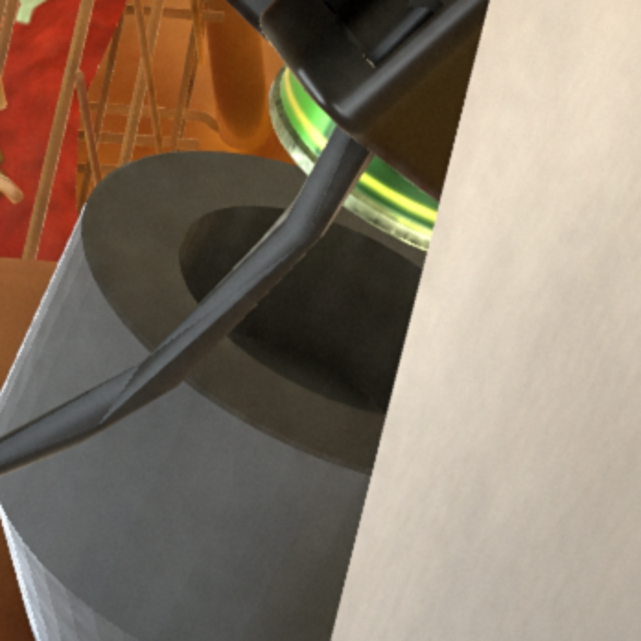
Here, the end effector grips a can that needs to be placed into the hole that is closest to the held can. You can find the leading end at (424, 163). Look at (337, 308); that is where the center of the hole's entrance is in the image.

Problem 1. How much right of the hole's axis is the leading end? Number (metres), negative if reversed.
0.0020
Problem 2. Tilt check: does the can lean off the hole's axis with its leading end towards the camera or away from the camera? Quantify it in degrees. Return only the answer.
1 degree away
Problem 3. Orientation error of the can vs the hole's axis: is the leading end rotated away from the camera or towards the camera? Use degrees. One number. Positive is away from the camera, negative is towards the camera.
1
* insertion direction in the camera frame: [-0.39, 0.80, 0.47]
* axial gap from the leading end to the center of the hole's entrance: 0.0290 m
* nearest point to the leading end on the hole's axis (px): (410, 161)
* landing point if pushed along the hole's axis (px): (350, 309)
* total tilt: 1 degree
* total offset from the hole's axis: 0.0027 m
